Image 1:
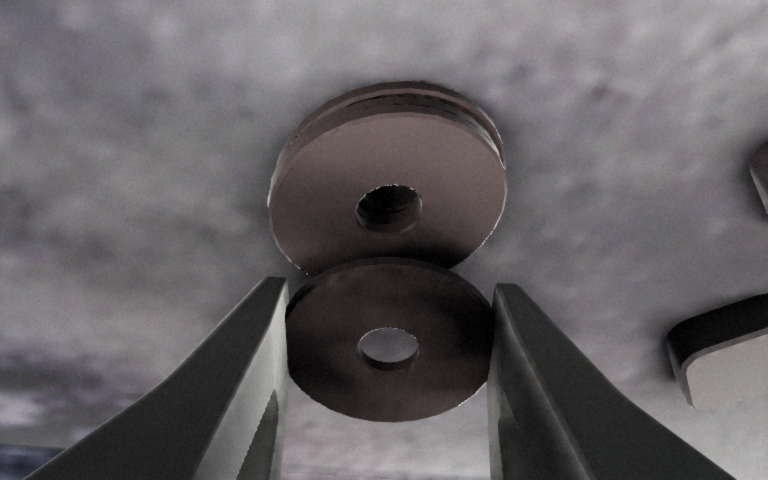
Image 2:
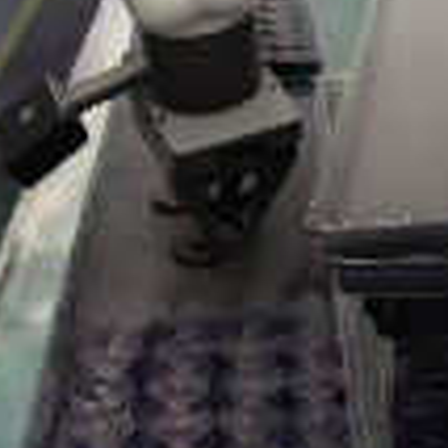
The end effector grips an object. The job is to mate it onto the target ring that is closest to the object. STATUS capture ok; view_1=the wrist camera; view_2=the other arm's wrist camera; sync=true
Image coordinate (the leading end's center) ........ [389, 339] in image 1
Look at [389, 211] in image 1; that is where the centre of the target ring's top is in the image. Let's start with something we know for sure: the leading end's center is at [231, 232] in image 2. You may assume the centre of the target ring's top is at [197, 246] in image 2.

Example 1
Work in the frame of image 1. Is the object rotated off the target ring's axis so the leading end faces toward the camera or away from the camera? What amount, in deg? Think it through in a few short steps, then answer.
Leading end at [389, 339]
10 mm back along its center line: [387, 396]
If it were straight, that would be at [401, 402]
The difference has a component of 6.9 px toward the camera
At about 4.44 px/mm, that's 6.9 / 4.44 = 1.6 mm
Its rear end leans asin(1.6 / 10) = 9° that way, so its leading end points away from the camera
=> away, 9 deg
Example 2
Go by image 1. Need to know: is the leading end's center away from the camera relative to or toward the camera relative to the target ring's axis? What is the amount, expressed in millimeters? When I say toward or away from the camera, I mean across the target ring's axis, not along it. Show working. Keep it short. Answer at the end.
Image 1: leading end at [389, 339], target ring at [389, 211]
Image 2: leading end at [231, 232], target ring at [197, 246]
Let g be the gap along the axis, d the offset away from image 1's camera, and s the offset to the right in image 1
s ≈ -3.3 mm
In image 1 it looks 16.7 mm out along the axis: 0.7 g + 0.71 d + 0.02 s = 16.7
In image 2 it looks 18.6 mm across the axis (right is positive): 0.9 d - 0.43 s = 18.6
Solving: g = 4.6 mm, d = 19.1 mm
=> away, 19.1 mm
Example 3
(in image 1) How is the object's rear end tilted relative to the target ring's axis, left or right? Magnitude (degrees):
left, 8 deg
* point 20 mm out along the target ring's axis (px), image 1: [418, 341]
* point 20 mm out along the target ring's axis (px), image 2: [196, 213]
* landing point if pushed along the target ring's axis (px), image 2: [231, 240]
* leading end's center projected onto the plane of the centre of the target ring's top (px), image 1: [384, 313]
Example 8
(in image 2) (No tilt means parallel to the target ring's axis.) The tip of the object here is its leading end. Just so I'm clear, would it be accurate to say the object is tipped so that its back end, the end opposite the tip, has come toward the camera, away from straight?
Yes
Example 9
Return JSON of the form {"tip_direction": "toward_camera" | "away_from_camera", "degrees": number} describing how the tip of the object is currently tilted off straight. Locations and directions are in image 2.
{"tip_direction": "away_from_camera", "degrees": 11}
